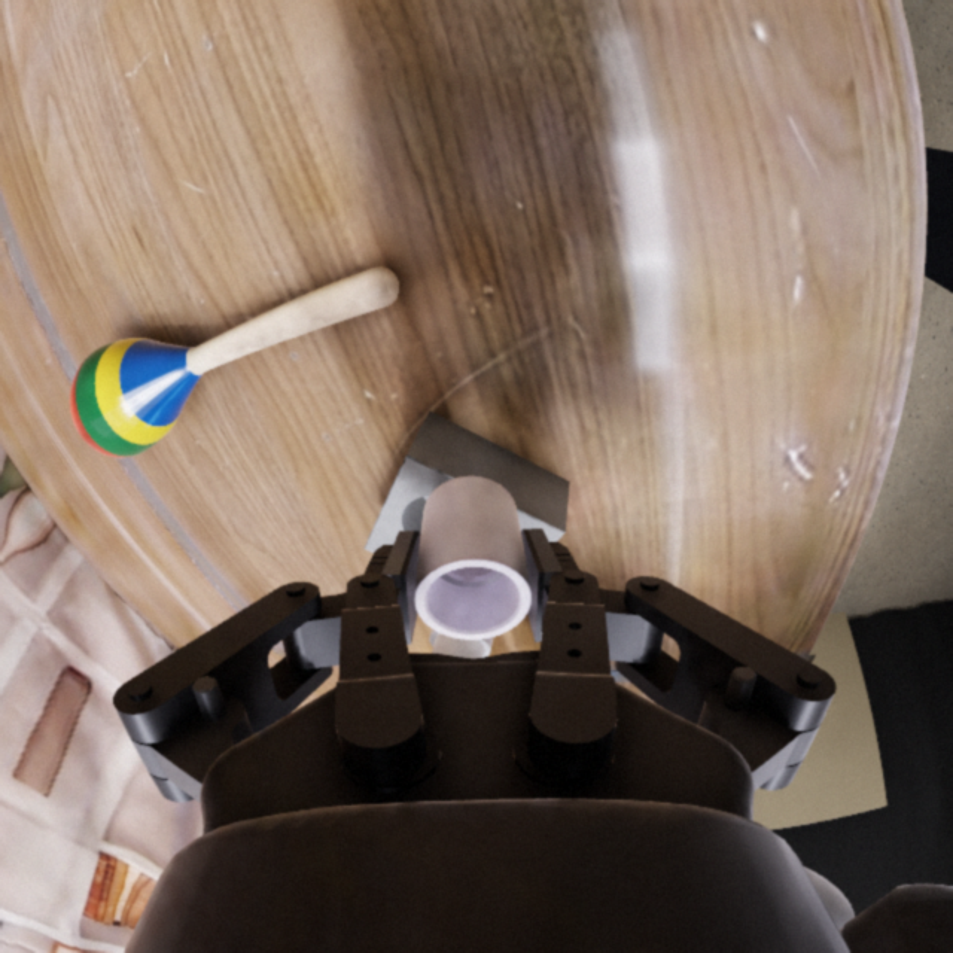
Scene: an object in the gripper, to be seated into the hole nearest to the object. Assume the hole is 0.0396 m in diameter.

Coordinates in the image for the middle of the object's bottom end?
(470, 515)

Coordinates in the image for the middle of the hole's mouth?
(445, 530)

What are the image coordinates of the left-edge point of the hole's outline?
(402, 515)

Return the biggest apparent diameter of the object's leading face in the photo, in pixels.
93

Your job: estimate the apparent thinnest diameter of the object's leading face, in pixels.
76

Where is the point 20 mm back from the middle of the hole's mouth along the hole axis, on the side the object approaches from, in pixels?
(433, 565)

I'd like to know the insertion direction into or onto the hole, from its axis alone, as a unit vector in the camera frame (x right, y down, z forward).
[0.20, -0.63, 0.75]

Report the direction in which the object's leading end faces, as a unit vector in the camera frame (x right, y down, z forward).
[-0.03, -0.51, 0.86]

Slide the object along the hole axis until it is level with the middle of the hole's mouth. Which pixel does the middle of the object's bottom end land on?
(478, 487)

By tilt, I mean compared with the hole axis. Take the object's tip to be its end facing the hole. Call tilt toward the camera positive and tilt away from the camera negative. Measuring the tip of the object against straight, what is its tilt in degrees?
-13°

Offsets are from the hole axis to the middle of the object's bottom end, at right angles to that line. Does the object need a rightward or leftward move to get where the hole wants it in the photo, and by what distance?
Leftward, 7.4 mm

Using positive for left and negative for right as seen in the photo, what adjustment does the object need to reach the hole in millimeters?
+7.4 mm

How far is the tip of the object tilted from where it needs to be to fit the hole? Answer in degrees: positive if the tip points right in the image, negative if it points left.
-10°

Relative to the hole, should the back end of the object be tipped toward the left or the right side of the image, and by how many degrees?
Toward the left side, 10 degrees

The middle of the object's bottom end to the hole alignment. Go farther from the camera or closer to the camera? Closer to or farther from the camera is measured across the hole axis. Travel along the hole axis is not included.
Farther

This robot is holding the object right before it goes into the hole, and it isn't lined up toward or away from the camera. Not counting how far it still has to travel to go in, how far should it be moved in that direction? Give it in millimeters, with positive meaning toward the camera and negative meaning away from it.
-29.4 mm
